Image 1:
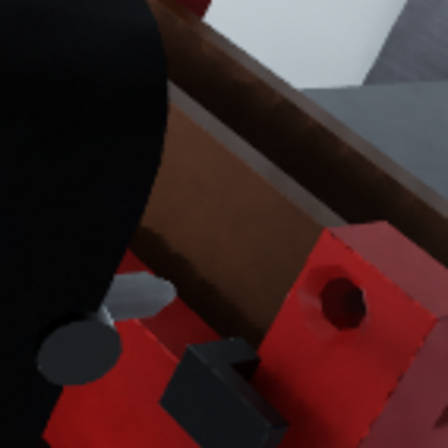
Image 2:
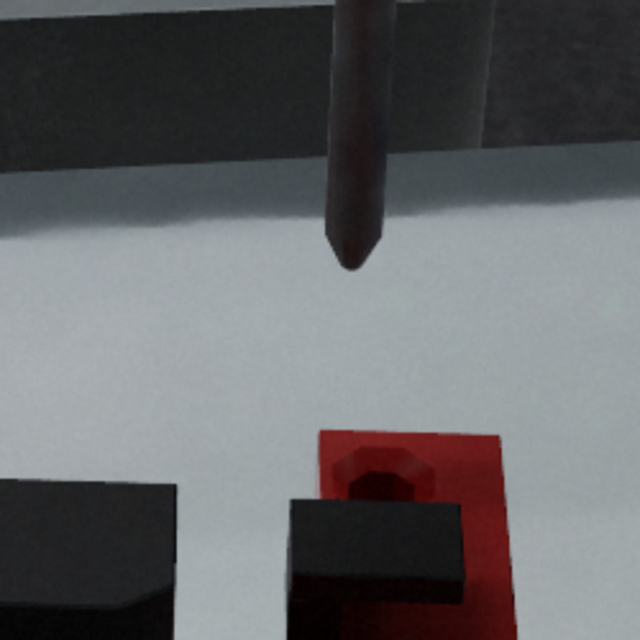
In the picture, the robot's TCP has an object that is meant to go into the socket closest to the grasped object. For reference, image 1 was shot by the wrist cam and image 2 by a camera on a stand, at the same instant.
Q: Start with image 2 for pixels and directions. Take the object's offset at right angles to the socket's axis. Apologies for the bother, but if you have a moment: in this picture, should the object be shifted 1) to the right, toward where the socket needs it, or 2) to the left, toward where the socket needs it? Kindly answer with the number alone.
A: 1
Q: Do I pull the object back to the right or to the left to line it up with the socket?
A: right
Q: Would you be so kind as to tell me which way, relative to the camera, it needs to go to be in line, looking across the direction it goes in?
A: Toward the camera
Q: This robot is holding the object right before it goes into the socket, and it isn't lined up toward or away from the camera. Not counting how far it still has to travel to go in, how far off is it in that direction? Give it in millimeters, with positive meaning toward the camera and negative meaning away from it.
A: -2 mm
